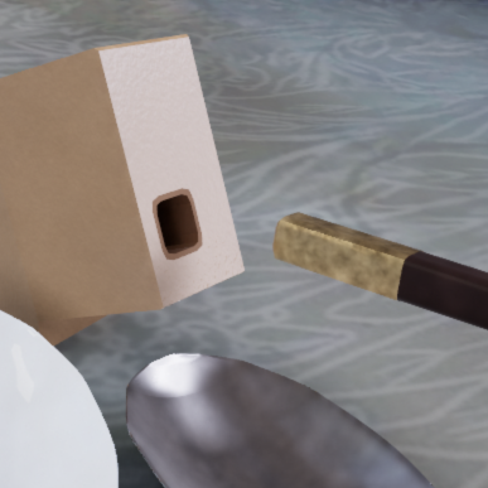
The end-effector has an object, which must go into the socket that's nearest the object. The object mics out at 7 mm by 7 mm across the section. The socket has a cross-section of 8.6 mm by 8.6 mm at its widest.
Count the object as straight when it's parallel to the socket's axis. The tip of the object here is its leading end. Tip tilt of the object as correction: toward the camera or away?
As correction, the tip should be tilted 4° away from the camera.
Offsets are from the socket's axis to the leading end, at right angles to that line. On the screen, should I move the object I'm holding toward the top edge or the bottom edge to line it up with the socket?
top
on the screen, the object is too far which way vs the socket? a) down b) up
a
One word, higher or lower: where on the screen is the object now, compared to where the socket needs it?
lower
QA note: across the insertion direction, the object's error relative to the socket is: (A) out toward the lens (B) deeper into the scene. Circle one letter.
B
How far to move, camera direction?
7.6 mm toward the camera.
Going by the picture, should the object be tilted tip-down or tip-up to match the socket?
tip-down
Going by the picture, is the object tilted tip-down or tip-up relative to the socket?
tip-up
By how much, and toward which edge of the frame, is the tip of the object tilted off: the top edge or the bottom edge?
23° toward the top edge
